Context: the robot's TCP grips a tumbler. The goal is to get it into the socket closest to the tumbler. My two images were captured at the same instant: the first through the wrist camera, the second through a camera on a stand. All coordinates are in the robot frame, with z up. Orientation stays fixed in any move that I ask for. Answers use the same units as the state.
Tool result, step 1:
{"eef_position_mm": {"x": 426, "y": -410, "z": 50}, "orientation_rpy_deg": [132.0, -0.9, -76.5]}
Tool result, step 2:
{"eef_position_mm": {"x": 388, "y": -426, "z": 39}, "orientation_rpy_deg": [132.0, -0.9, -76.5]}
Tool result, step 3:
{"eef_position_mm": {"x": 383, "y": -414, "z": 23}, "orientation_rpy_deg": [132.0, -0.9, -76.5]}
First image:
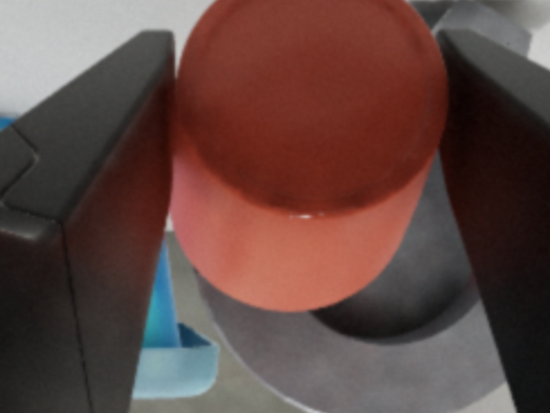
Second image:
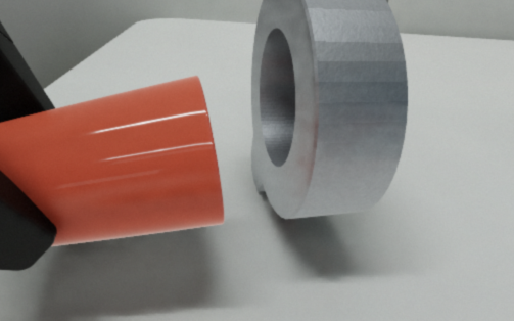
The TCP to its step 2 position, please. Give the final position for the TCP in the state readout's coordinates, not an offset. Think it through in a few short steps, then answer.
Now at {"x": 383, "y": -414, "z": 23}
Move by {"x": 5, "y": -12, "z": 16}
x: 383 + 5 = 388
y: -414 - 12 = -426
z: 23 + 16 = 39
Answer: {"x": 388, "y": -426, "z": 39}
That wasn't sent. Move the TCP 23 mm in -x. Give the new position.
{"x": 360, "y": -414, "z": 23}
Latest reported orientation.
[132.0, -0.9, -76.5]
